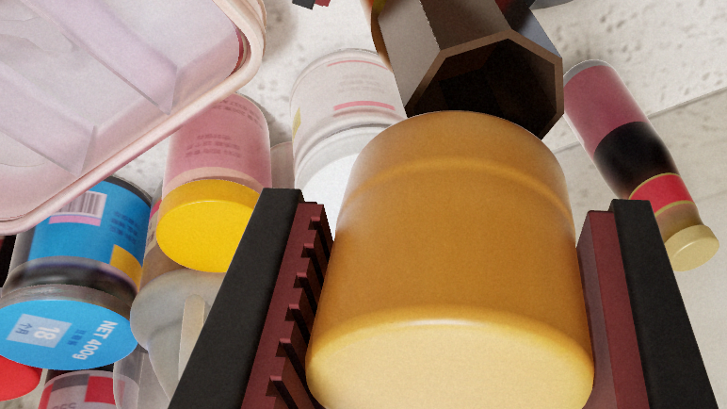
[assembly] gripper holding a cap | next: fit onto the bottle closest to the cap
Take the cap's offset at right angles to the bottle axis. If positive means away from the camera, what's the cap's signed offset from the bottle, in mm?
+1.0 mm

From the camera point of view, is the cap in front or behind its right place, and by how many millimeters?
Behind, 1.0 mm

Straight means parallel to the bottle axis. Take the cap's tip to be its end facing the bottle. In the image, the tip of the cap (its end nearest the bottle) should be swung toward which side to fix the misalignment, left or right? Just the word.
left

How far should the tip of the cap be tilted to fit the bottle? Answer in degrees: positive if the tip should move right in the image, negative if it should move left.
-15°

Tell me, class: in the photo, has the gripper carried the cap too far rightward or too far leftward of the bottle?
It has carried it too far leftward.

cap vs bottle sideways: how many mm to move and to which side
9.5 mm, right
